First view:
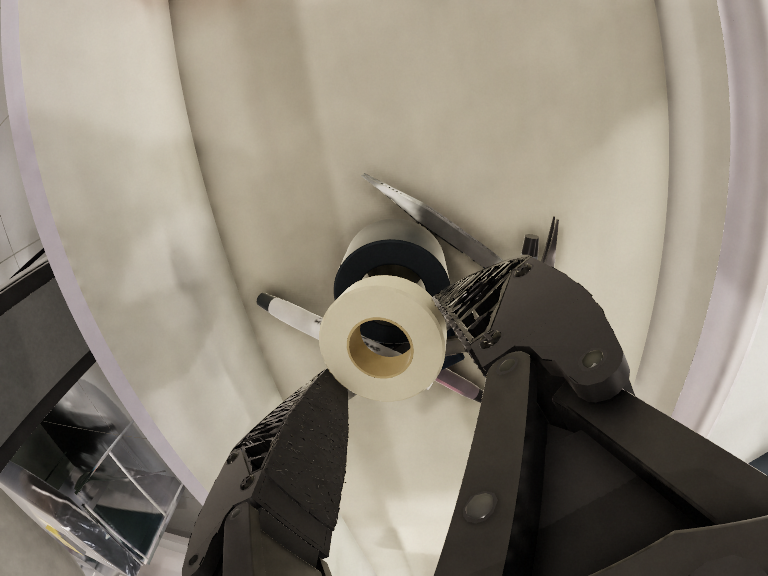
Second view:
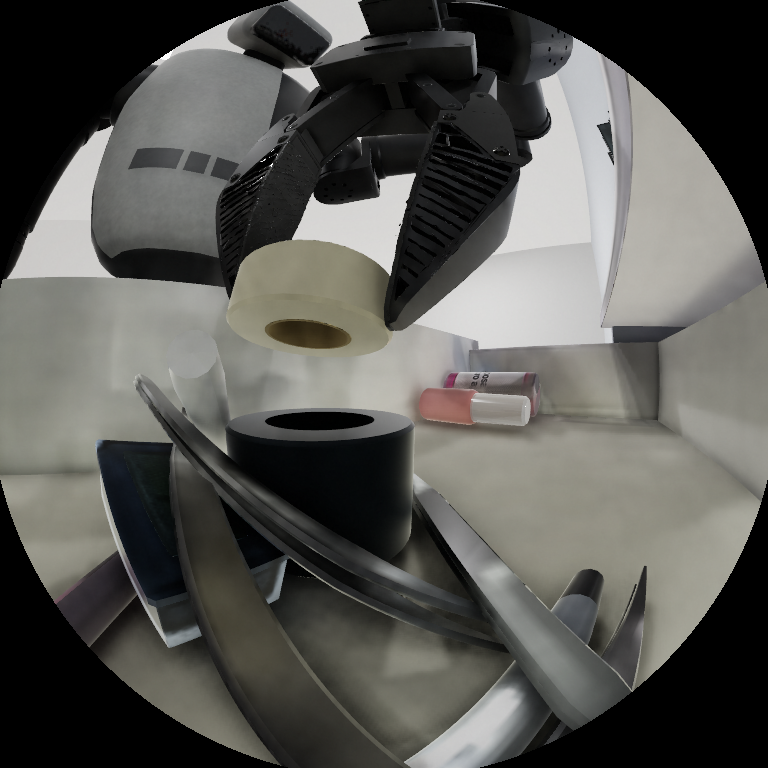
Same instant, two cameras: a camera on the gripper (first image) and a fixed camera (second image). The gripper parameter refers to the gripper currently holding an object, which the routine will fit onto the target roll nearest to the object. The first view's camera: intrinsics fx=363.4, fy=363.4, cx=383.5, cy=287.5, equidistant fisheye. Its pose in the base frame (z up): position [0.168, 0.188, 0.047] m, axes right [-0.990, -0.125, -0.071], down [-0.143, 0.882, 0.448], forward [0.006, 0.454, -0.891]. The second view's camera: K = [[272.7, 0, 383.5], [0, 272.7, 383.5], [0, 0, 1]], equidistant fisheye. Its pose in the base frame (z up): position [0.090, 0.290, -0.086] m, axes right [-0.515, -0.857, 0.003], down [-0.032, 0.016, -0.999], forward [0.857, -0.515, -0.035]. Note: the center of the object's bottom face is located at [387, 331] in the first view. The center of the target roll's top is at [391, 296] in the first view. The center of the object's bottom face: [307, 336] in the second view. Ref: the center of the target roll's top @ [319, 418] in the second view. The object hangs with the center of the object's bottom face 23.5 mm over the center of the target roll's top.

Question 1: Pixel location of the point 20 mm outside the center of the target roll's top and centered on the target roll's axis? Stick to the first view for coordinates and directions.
[389, 319]
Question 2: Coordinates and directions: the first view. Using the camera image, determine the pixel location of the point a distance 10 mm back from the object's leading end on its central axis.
[382, 342]
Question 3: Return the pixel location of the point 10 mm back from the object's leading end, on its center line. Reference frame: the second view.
[312, 304]
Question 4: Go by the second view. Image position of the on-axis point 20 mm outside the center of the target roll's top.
[319, 349]
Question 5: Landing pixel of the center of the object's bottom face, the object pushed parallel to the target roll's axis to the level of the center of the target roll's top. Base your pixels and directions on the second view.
[308, 419]
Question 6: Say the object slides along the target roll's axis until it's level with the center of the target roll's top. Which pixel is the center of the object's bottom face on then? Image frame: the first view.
[390, 303]
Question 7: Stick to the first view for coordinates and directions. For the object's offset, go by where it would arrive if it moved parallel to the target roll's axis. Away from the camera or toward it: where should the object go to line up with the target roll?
Toward it
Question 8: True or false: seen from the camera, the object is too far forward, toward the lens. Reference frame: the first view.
False
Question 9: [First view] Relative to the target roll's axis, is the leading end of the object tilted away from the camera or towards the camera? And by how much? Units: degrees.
9° away
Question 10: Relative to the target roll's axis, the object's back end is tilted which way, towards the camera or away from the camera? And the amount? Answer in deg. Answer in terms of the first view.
9° towards
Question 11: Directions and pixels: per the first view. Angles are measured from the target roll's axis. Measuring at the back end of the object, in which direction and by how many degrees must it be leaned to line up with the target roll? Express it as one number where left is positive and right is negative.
-8°
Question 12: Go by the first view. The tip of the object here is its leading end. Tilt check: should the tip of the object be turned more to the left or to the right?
left
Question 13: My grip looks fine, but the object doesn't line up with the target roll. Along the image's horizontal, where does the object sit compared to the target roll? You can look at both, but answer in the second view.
To the left of it.
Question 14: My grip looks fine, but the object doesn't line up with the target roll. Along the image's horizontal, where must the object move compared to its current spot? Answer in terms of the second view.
To the right of it.
